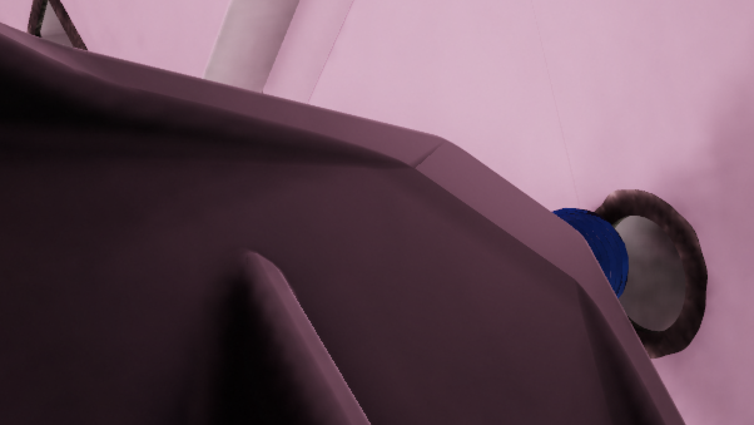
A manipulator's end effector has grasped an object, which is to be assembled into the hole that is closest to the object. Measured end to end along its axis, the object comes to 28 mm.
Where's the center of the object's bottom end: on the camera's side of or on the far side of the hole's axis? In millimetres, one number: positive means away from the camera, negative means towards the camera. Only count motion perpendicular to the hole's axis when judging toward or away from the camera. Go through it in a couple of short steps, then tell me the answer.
Leading end at (575, 262), hole at (641, 274)
Gap along the axis ≈ 3.8 mm
Pushed straight in, it lands at (613, 252)
Its miss has a component of 20.3 px away from the camera
Scale that way ≈ 9.21 px/mm
Offset = 20.3 / 9.21 = 2.2 mm
Answer: 2.2
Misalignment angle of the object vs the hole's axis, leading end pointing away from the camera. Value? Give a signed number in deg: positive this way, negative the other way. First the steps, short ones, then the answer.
If it were straight, the object would be seen about 49° from end-on
It's seen about 22° from end-on
Its tail end leans 49 - 22 = 27° towards the camera, so its leading end points away from the camera
Answer: 27
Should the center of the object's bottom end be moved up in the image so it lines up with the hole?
no
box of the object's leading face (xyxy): [524, 207, 629, 317]
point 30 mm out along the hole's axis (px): (296, 371)
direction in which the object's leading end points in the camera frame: [0.46, -0.12, 0.88]
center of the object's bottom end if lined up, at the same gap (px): (603, 285)
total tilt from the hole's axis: 27 deg
